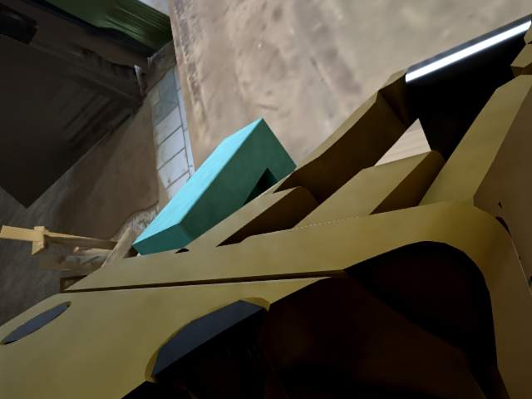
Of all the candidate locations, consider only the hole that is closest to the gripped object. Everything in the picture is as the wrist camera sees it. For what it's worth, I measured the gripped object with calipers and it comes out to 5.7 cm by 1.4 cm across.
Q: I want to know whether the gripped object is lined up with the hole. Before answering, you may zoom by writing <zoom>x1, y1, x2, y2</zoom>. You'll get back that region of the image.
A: <zoom>200, 130, 360, 290</zoom>
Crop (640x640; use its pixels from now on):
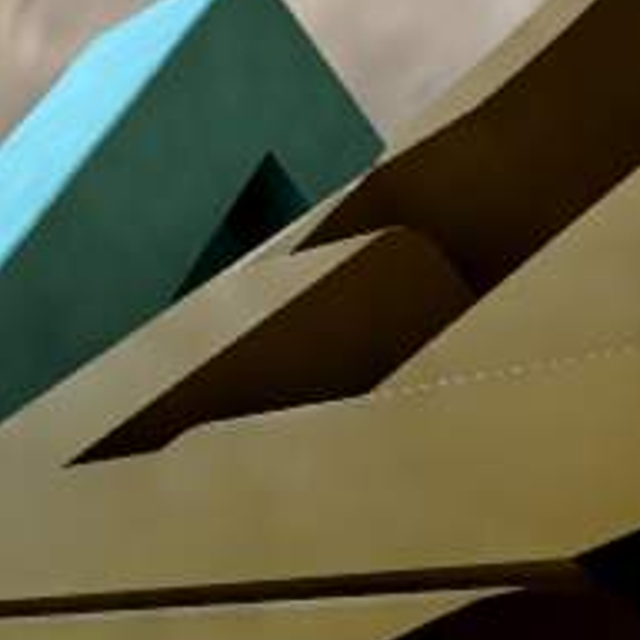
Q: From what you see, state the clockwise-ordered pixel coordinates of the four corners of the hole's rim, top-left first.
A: [268, 149], [322, 221], [190, 454], [124, 372]
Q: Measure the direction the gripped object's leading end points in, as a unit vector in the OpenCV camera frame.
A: [-0.69, 0.18, 0.70]
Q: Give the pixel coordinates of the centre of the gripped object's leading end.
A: [318, 260]
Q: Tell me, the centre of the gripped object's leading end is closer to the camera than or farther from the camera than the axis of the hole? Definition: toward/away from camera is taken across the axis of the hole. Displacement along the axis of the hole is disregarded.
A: Farther
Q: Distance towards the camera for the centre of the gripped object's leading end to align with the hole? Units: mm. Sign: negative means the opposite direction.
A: 10.6
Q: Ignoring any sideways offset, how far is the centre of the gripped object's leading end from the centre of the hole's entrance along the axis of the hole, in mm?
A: 8.7 mm
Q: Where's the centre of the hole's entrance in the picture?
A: [232, 289]
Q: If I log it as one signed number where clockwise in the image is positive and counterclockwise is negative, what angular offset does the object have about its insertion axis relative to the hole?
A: 13°
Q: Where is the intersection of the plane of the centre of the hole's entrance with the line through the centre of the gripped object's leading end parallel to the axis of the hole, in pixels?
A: [273, 280]
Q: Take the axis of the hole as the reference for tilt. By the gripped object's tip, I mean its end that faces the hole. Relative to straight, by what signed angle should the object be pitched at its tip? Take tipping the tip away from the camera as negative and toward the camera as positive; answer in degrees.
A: +10°
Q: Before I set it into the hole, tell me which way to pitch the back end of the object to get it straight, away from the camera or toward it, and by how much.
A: Away from the camera by 10°
